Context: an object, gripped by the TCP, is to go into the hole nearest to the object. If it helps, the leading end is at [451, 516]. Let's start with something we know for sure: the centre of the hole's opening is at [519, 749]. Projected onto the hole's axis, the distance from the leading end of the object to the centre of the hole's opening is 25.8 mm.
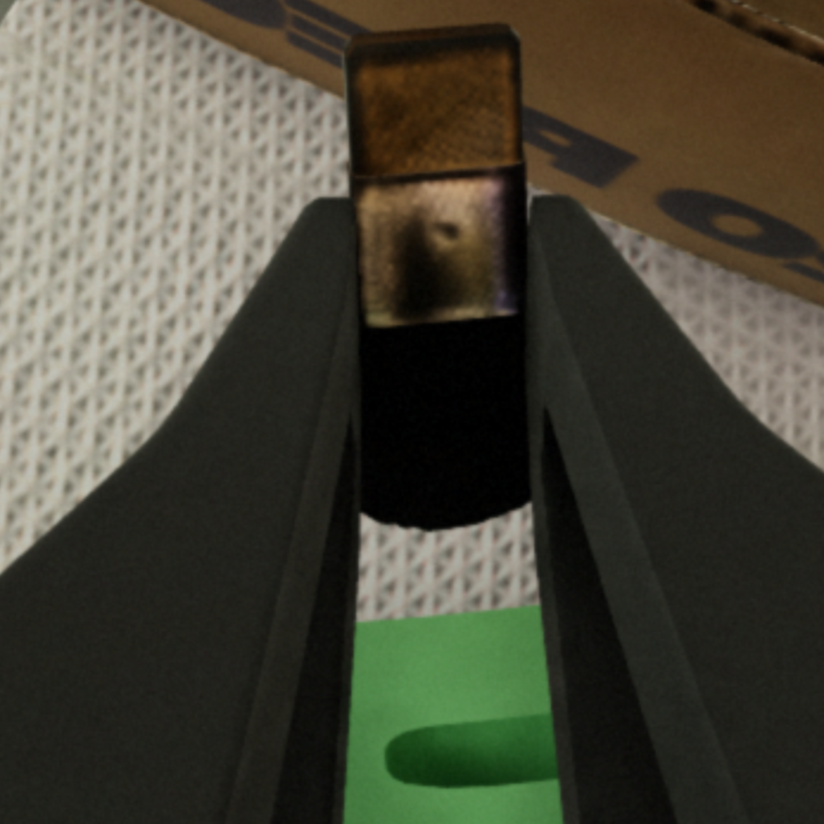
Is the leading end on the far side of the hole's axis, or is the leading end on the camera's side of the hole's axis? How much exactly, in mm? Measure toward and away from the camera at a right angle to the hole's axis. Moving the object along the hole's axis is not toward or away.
Far side, 1.4 mm
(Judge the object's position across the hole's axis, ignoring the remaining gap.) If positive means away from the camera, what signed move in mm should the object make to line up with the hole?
-1.4 mm
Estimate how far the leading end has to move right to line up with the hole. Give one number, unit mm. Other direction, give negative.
+5.7
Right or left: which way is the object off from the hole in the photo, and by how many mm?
Left, 5.7 mm
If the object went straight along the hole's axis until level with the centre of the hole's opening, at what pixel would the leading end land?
[452, 738]
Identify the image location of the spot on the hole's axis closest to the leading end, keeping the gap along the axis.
[525, 526]
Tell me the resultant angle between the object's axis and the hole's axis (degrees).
2°
